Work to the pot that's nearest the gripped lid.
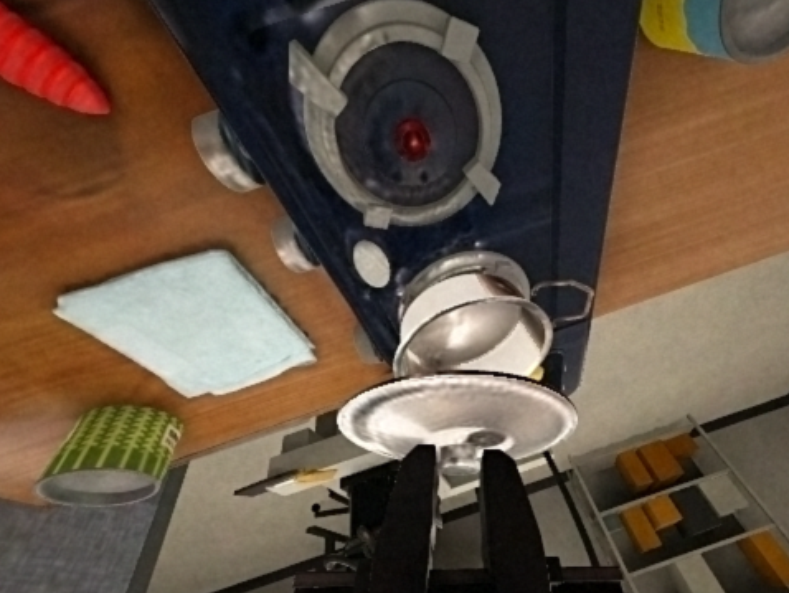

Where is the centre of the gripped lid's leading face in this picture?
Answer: (459, 428)

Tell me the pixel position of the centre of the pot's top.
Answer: (475, 361)

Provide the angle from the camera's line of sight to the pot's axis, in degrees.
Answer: 54 degrees

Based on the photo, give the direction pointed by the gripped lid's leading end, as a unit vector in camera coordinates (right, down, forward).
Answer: [-0.01, -0.79, 0.61]

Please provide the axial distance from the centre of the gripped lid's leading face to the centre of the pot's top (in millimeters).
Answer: 45.7 mm

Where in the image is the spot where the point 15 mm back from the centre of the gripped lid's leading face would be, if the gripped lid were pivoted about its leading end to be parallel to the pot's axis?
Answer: (468, 463)

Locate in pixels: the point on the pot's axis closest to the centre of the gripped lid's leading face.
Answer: (502, 436)

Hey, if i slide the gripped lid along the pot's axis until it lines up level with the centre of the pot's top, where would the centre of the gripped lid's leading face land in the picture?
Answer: (437, 347)

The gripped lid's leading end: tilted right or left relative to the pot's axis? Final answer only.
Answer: right

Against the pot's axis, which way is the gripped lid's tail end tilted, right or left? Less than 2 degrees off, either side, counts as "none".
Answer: left

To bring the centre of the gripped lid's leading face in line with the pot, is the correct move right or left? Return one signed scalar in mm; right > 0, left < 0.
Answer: +17.0

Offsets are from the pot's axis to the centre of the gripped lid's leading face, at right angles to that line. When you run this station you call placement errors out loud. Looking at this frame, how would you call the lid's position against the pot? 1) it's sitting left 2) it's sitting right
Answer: 1

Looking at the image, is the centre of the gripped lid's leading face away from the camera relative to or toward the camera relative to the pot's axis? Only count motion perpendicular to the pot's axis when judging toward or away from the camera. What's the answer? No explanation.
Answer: toward

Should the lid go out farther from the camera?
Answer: Yes

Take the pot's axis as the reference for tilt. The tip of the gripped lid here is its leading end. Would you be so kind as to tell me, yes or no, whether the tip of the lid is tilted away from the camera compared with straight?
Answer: No

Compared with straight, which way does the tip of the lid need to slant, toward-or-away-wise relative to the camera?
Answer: Away from the camera
